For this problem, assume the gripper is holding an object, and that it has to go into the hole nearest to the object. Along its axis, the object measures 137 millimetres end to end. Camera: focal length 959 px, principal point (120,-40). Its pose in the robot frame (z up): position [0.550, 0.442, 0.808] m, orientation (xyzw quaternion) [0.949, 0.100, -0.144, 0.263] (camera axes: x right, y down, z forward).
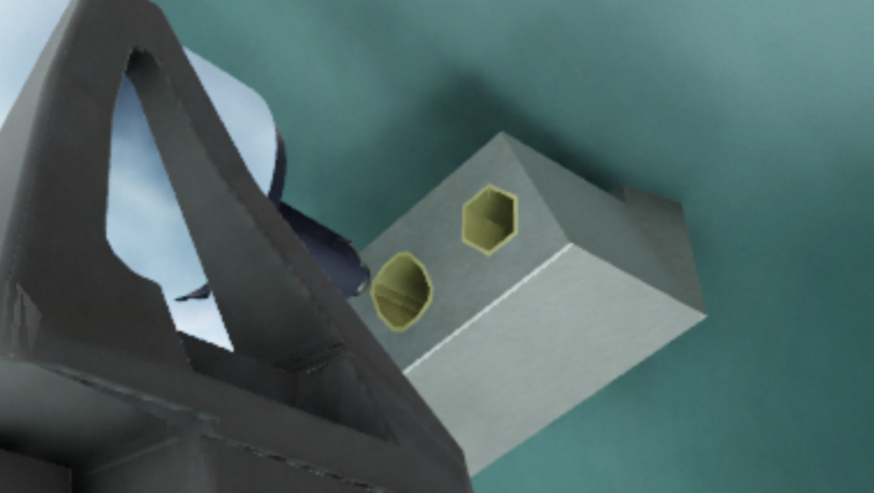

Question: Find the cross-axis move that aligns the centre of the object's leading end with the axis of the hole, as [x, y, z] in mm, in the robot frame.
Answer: [-1.0, 0.2, -2.3]
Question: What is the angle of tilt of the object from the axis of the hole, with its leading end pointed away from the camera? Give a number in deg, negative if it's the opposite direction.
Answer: 0
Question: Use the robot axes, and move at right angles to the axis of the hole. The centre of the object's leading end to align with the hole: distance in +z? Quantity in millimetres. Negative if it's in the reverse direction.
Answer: -2.3
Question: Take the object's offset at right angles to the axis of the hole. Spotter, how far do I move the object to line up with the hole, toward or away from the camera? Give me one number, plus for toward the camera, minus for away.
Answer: -1.9 mm
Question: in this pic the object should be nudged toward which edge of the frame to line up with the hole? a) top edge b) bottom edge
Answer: a
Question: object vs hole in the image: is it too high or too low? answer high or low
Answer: low
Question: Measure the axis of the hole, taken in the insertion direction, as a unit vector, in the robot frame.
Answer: [0.78, -0.50, -0.38]
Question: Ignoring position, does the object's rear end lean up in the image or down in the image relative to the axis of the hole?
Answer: up
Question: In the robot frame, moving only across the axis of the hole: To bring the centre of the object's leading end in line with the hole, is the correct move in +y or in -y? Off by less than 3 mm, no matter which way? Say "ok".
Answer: ok
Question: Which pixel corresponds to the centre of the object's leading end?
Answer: (364,283)
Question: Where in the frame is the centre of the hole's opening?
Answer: (401,290)
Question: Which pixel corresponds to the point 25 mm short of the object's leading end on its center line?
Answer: (273,232)
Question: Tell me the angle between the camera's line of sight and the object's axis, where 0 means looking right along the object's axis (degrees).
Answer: 46
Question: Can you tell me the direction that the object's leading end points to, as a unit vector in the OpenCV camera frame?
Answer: [0.77, 0.51, 0.39]
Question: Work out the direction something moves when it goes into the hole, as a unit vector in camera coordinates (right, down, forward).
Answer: [0.80, 0.45, 0.40]
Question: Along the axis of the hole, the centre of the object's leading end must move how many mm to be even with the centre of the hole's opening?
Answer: 11.7 mm
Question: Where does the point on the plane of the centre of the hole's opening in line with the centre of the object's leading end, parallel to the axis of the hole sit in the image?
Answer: (404,301)
